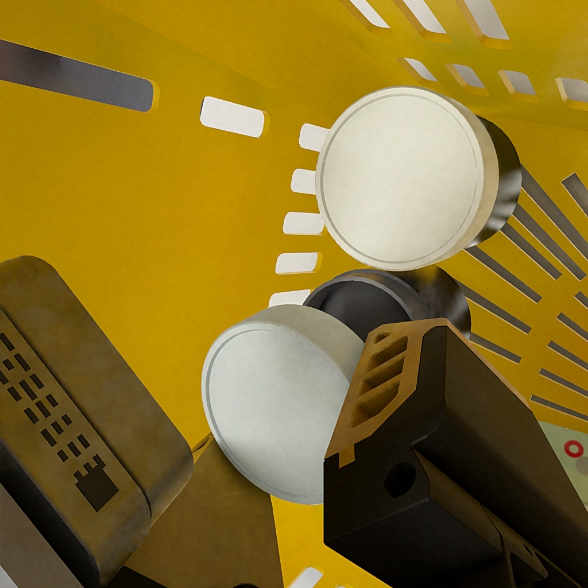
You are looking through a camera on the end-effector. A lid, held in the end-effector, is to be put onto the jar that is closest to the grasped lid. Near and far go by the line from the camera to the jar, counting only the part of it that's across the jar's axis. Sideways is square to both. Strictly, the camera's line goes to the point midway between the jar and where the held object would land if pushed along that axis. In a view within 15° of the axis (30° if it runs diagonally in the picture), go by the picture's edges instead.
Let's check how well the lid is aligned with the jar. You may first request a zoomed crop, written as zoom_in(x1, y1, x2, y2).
zoom_in(180, 230, 480, 530)
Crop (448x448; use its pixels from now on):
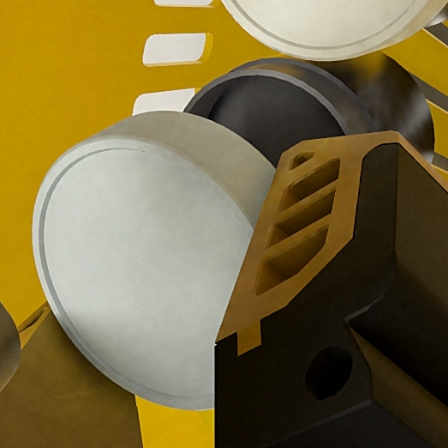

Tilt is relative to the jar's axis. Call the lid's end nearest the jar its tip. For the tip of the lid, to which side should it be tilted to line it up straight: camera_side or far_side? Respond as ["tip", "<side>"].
["tip", "far_side"]

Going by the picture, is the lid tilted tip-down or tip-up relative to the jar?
tip-up

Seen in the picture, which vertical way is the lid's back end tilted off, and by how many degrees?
Down, 6°

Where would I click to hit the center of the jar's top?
(261, 174)

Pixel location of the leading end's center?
(187, 243)

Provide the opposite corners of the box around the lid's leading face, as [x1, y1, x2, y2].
[76, 110, 317, 370]

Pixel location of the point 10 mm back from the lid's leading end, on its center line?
(159, 266)

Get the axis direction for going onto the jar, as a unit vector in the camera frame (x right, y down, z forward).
[0.53, -0.15, 0.84]

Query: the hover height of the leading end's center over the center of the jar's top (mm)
34

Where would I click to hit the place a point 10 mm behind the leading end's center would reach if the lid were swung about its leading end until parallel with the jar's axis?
(159, 259)

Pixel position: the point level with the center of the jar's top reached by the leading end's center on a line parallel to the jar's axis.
(263, 200)
